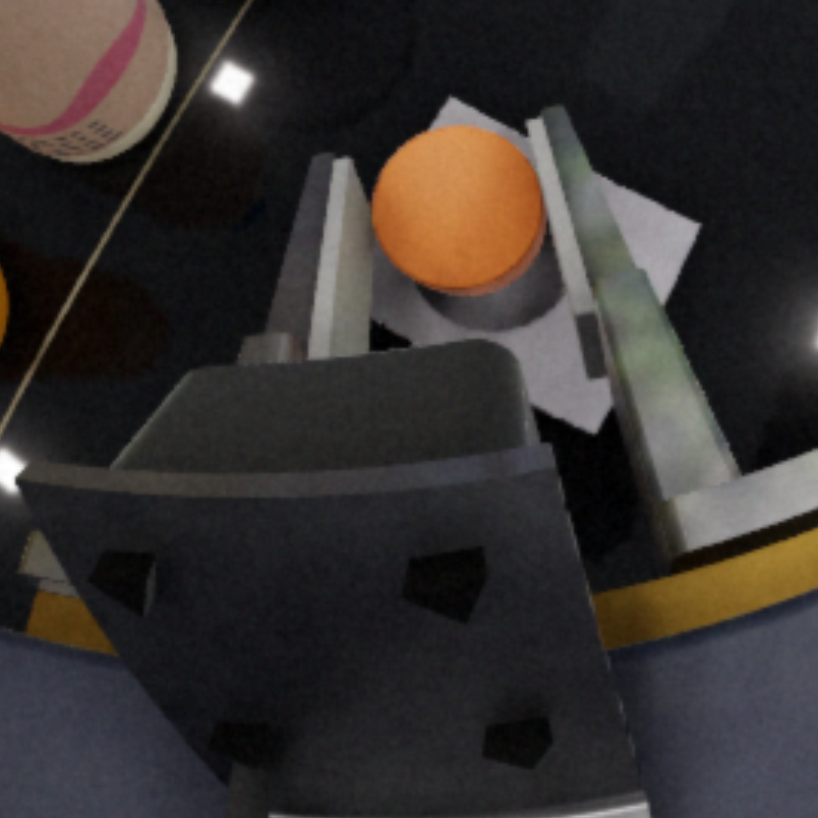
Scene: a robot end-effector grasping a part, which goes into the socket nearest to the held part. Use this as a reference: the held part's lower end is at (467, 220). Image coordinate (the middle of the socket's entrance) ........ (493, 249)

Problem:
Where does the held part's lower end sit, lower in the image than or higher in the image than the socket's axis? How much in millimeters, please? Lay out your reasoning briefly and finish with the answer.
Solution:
Lower end at (467, 220), socket at (493, 249)
Gap along the axis ≈ 5.6 mm
Pushed straight in, it lands at (466, 224)
Its miss has a component of 25.0 px up in the image
Scale that way ≈ 4.53 px/mm
Offset = 25.0 / 4.53 = 5.5 mm
Answer: Higher, 5.5 mm
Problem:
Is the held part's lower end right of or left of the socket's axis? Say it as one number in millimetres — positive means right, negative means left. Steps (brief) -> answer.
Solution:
Lower end at (467, 220), socket at (493, 249)
Gap along the axis ≈ 5.6 mm
Pushed straight in, it lands at (466, 224)
Its miss has a component of 27.2 px left
Scale that way ≈ 4.74 px/mm
Offset = 27.2 / 4.74 = 5.7 mm
Answer: -5.7
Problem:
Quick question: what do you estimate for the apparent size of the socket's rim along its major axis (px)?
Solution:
170 px
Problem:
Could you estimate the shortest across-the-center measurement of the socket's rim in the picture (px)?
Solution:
162 px
